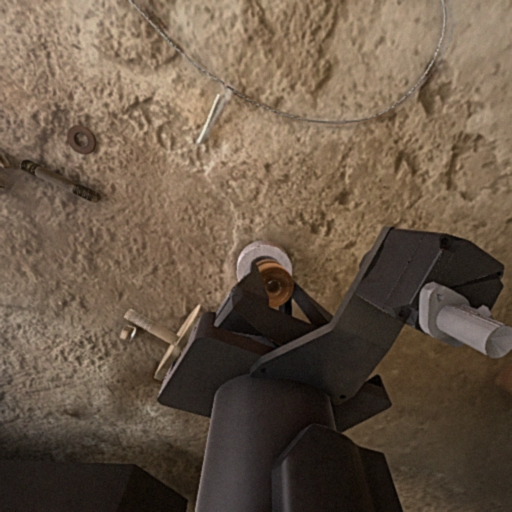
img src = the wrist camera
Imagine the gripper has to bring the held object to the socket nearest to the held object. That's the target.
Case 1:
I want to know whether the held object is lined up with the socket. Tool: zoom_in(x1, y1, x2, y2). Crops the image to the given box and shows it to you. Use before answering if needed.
zoom_in(220, 230, 320, 330)
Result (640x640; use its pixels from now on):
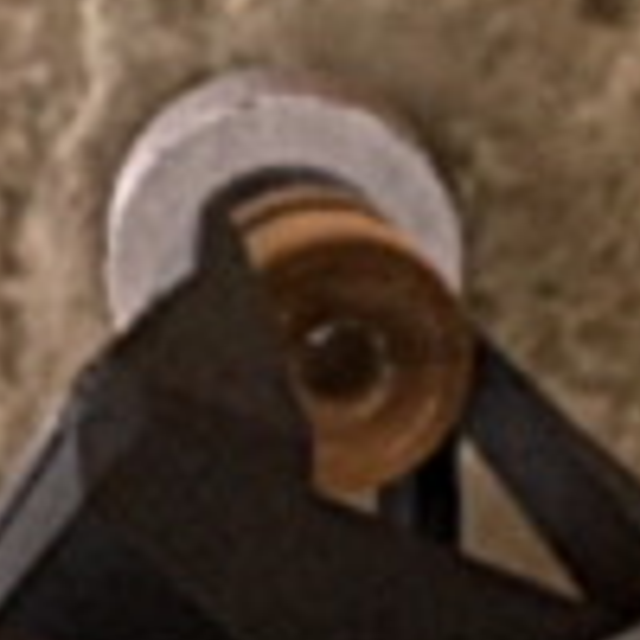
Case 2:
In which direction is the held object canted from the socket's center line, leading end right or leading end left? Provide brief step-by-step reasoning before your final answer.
Leading end at (299, 303)
20 mm back along its center line: (330, 354)
If it were straight, that would be at (314, 365)
The difference has a component of 18.3 px right
At about 8.06 px/mm, that's 18.3 / 8.06 = 2.3 mm
Its back end leans asin(2.3 / 20) = 7° that way, so its leading end points left
Answer: Left
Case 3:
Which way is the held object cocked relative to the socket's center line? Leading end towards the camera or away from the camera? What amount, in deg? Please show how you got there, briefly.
Leading end at (299, 303)
20 mm back along its center line: (330, 354)
If it were straight, that would be at (314, 365)
The difference has a component of 7.4 px towards the camera
At about 7.32 px/mm, that's 7.4 / 7.32 = 1.0 mm
Its back end leans asin(1.0 / 20) = 3° that way, so its leading end points away from the camera
Answer: Away, 3 deg
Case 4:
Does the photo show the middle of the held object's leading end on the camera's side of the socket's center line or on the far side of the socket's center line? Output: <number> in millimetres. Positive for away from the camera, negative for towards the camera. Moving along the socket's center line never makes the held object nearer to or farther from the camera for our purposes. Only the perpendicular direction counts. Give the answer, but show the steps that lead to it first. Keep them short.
Leading end at (299, 303), socket at (286, 271)
Gap along the axis ≈ 24.9 mm
Pushed straight in, it lands at (285, 239)
Its miss has a component of 31.5 px towards the camera
Scale that way ≈ 6.08 px/mm
Offset = 31.5 / 6.08 = 5.2 mm
Answer: -5.2
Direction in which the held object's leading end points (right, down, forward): [-0.14, -0.23, 0.96]
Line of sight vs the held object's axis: 22 deg
